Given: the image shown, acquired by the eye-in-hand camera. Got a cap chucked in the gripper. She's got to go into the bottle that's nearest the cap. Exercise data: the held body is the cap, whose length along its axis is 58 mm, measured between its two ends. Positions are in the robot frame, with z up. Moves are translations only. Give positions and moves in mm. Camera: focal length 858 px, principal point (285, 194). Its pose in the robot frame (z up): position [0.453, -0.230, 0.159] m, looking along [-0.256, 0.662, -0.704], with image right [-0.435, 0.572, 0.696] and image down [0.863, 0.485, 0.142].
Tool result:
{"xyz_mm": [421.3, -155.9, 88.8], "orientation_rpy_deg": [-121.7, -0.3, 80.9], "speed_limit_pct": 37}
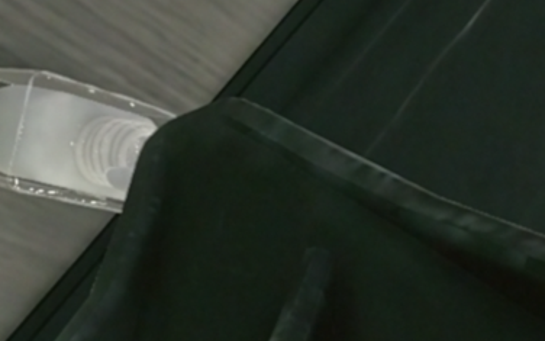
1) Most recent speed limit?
37%

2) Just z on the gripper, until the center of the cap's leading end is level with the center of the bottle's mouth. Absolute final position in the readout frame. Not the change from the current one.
[421.3, -155.9, 88.2]
